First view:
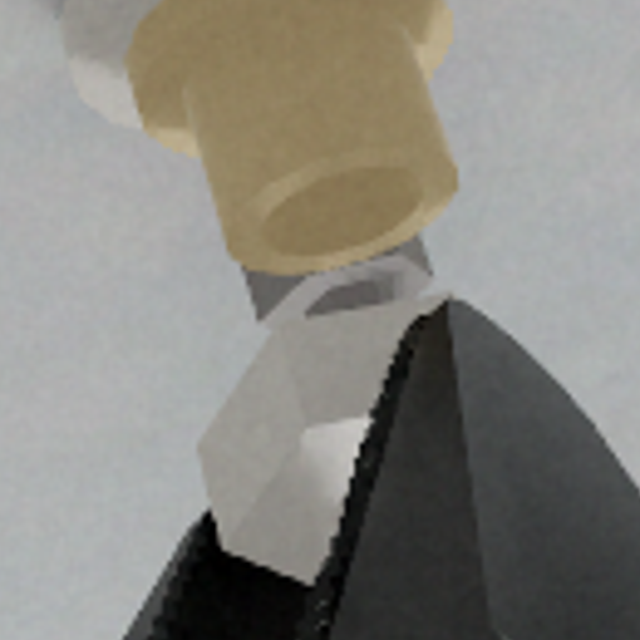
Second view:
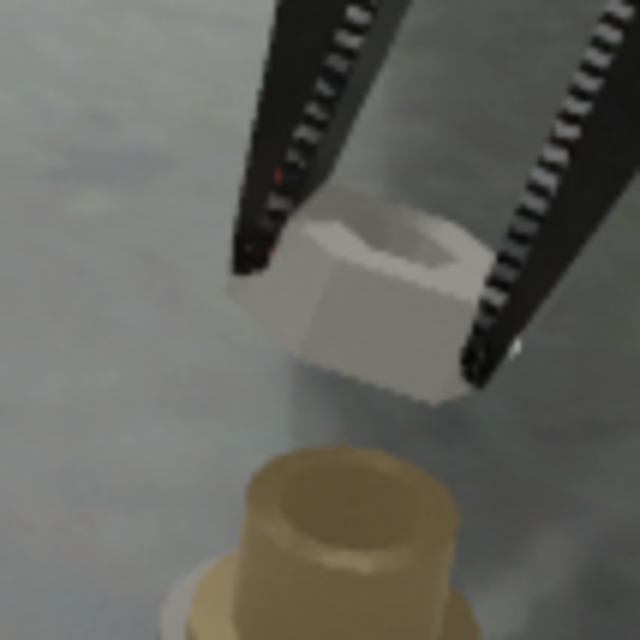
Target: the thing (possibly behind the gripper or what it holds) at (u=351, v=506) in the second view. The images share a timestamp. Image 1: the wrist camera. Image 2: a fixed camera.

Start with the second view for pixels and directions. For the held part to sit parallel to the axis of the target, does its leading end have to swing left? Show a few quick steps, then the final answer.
Leading end at (357, 337)
10 mm back along its center line: (438, 139)
If it were straight, that would be at (385, 148)
The difference has a component of 51.9 px right
At about 23.02 px/mm, that's 51.9 / 23.02 = 2.3 mm
Its back end leans asin(2.3 / 10) = 13° that way, so its leading end points left
So: No
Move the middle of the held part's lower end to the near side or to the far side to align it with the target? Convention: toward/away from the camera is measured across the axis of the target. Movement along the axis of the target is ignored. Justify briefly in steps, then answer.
The second view: leading end at (357, 337), target at (351, 506)
The first view: leading end at (365, 411), target at (343, 213)
Let g be the gap along the axis, d the offset away from the second view's camera, and s the offset to the right in the second view
s ≈ -0.9 mm
In the second view it looks 7.7 mm out along the axis: 0.81 g + 0.58 d = 7.7
In the first view it looks 7.4 mm out along the axis: 0.9 g - 0.33 d - 0.29 s = 7.4
Solving: g = 8.5 mm, d = 1.5 mm
So: Near side
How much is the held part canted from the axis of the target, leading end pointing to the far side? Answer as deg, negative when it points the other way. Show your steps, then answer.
If it were straight, the held part would be seen about 57° from end-on
It's seen about 72° from end-on
Its back end leans 72 - 57 = 15° to the far side, so its leading end points to the near side
So: -15
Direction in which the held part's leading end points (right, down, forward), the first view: [-0.27, -0.59, 0.76]
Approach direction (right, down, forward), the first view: [-0.32, -0.81, 0.50]
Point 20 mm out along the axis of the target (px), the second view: (407, 136)
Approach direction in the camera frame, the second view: [-0.01, 0.84, 0.54]
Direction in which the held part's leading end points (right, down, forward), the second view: [-0.29, 0.89, 0.35]
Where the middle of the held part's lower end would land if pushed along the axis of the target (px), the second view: (336, 486)
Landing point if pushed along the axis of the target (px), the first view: (305, 220)
